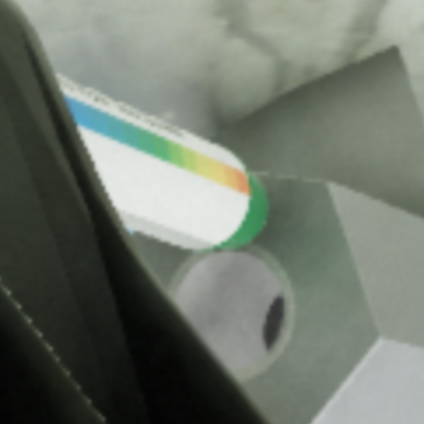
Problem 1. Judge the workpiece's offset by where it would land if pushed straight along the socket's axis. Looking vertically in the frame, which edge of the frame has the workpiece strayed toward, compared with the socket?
The top edge
